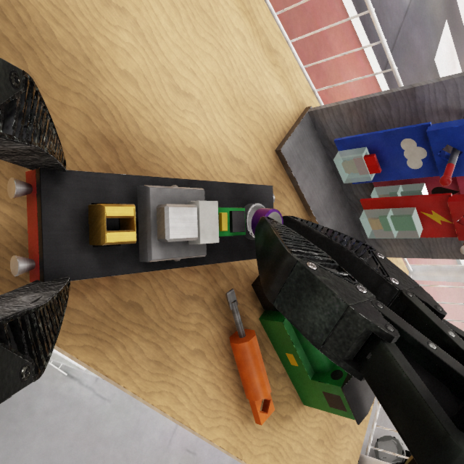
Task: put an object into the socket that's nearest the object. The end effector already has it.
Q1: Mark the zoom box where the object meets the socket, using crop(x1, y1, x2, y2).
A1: crop(190, 170, 290, 270)
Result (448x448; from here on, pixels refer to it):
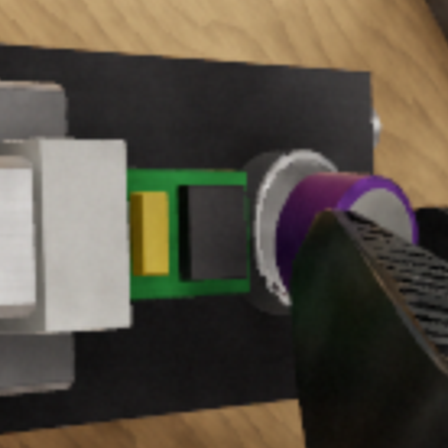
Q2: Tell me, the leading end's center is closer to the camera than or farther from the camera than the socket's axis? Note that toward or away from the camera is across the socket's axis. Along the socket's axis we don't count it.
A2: Closer
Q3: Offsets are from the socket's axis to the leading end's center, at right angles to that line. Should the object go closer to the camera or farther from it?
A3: Farther
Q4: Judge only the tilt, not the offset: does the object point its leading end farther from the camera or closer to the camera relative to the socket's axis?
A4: Farther
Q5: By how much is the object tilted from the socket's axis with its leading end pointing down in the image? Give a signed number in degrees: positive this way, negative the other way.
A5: -6
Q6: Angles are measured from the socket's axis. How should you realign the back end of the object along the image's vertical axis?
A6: Tilt it up
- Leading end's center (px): x=317, y=240
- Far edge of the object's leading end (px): x=362, y=238
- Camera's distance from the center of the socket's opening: 27.7 cm
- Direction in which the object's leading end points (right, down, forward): [-0.70, -0.09, 0.70]
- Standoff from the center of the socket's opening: 11 mm
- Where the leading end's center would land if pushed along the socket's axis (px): x=251, y=242
